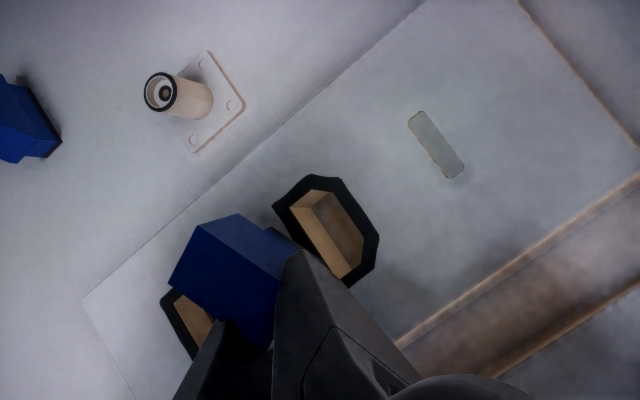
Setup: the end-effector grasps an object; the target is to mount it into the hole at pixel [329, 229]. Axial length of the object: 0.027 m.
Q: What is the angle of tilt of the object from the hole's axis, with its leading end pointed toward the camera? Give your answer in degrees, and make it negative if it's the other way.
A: -4
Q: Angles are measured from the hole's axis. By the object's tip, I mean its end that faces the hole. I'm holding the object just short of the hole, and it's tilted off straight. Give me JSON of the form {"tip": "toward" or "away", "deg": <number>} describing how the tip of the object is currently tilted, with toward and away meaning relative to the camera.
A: {"tip": "away", "deg": 4}
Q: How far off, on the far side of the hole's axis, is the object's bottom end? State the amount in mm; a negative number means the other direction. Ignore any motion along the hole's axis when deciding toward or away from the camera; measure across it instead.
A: 8.2
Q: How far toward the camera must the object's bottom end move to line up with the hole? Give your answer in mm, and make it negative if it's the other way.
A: 8.2
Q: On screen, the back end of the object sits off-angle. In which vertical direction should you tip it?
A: Up
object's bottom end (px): (288, 259)
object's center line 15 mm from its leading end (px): (258, 274)
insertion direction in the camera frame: [0.39, 0.01, 0.92]
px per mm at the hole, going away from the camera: 4.6
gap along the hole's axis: 3.5 mm
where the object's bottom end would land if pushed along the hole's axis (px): (295, 258)
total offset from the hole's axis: 9.7 mm
